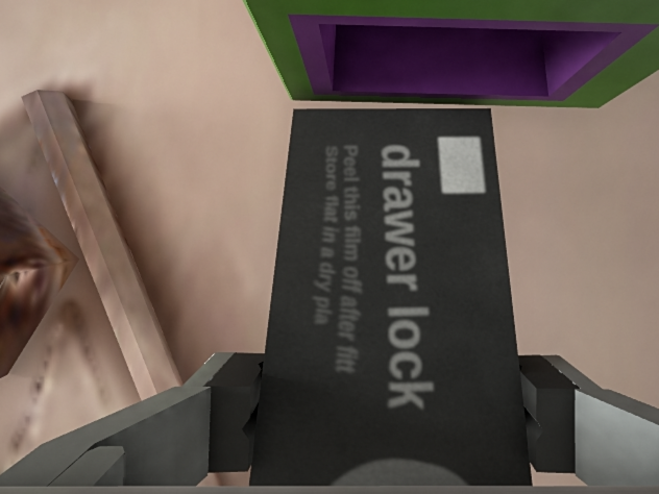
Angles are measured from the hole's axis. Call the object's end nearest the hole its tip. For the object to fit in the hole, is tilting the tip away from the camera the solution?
Yes
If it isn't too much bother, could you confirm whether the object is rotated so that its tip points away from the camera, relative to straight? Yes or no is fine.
No
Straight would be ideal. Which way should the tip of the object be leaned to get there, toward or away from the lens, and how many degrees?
Away from the lens, 2°
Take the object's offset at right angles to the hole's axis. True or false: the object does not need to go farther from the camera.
True
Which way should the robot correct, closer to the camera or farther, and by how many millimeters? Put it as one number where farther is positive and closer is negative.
-18.2 mm
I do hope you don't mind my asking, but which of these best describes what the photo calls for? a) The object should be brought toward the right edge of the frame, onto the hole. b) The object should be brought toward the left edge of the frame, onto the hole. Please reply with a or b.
a
